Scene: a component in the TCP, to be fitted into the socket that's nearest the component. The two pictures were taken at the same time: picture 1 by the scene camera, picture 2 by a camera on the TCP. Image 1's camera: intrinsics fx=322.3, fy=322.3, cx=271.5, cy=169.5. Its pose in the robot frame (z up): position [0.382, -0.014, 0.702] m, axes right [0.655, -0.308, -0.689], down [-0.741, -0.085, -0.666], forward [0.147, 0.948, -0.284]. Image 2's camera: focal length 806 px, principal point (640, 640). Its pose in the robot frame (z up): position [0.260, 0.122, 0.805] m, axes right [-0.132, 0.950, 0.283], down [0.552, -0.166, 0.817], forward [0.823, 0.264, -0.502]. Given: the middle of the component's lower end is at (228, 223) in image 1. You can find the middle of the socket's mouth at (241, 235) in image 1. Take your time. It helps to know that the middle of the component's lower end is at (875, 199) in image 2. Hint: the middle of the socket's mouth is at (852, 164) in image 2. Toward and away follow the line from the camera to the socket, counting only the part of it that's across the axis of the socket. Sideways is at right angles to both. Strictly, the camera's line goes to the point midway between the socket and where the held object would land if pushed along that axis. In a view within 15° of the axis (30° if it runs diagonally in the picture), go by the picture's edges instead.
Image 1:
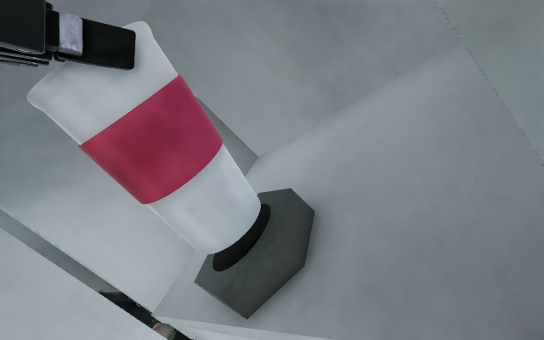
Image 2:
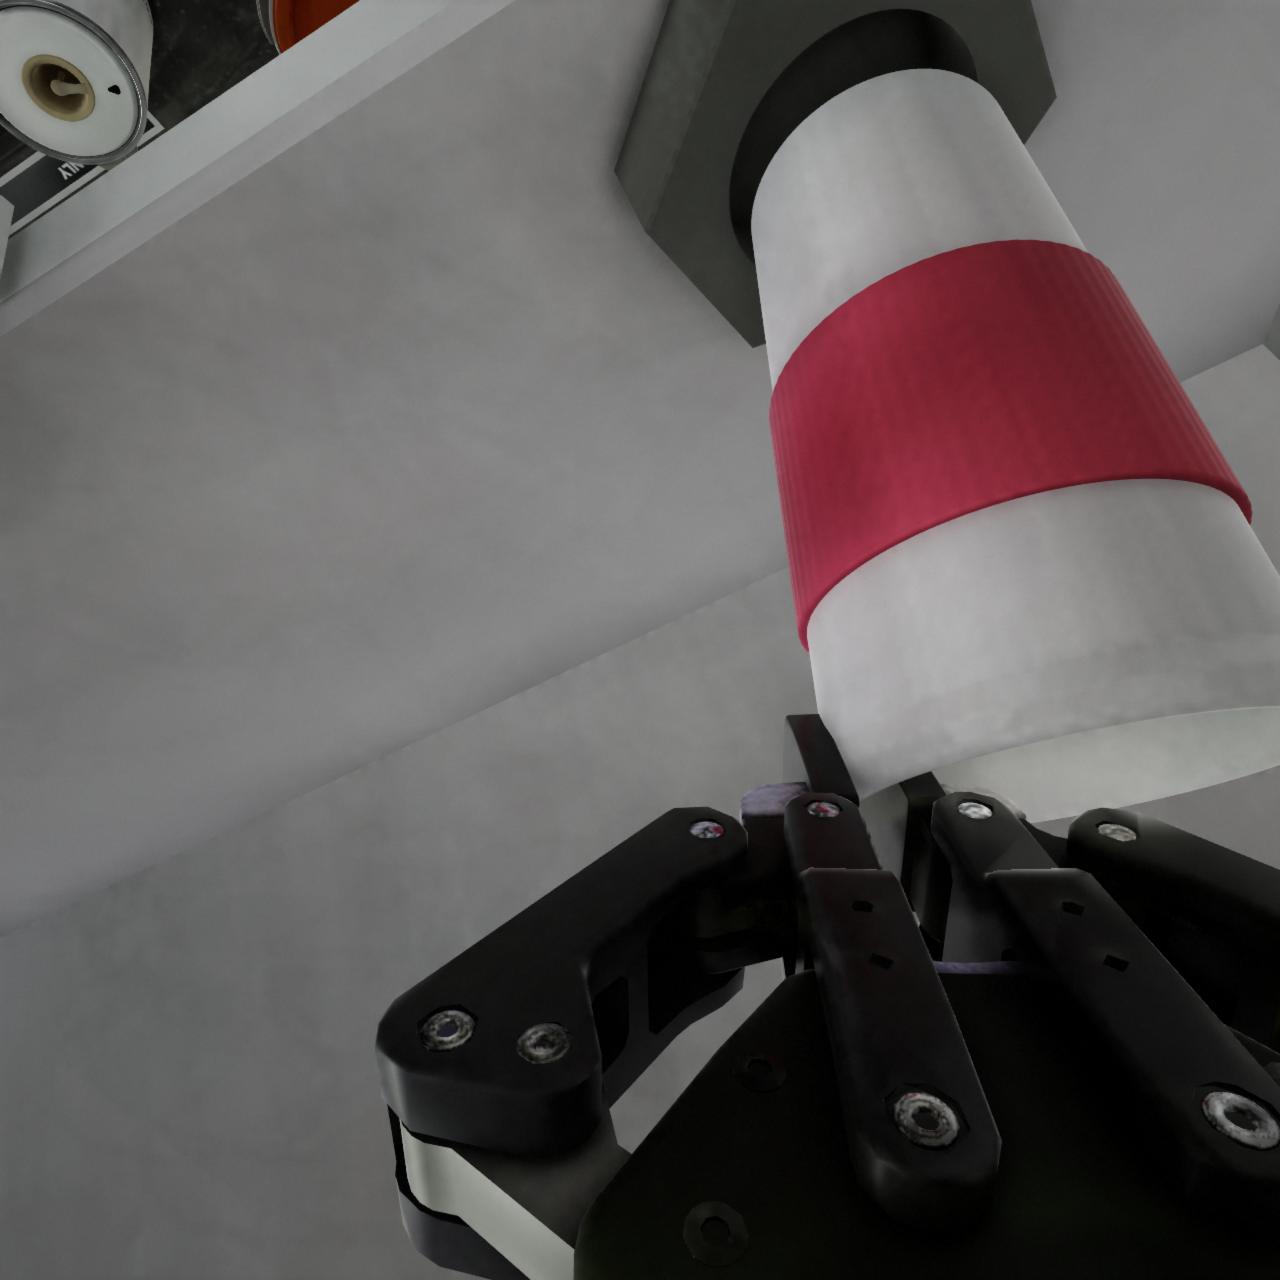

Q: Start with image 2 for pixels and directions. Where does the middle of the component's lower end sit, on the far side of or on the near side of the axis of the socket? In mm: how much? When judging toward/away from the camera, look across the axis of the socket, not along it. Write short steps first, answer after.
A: Image 2: leading end at (875, 199), socket at (852, 164)
Image 1: leading end at (228, 223), socket at (241, 235)
Let g be the gap along the axis, d the offset away from image 2's camera, and s the offset to the right in image 2
s ≈ -0.8 mm
In image 2 it looks 10.6 mm out along the axis: 0.65 g + 0.76 d = 10.6
In image 1 it looks 15.0 mm out along the axis: 0.94 g + 0.26 d + 0.23 s = 15.0
Solving: g = 16.1 mm, d = 0.2 mm
=> 0.2 mm to the far side

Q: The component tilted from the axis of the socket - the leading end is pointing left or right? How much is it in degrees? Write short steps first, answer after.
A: Leading end at (875, 199)
50 mm back along its center line: (922, 340)
If it were straight, that would be at (966, 313)
The difference has a component of 51.0 px left
At about 4.73 px/mm, that's 51.0 / 4.73 = 10.8 mm
Its back end leans asin(10.8 / 50) = 12° that way, so its leading end points right
=> 12° right
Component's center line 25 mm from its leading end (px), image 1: (211, 203)
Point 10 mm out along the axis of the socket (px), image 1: (232, 228)
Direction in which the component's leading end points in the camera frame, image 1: [0.52, 0.75, 0.40]
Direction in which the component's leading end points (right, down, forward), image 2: [-0.11, -0.91, 0.41]
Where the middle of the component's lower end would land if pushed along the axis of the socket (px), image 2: (850, 168)
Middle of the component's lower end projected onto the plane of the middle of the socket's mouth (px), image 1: (241, 234)
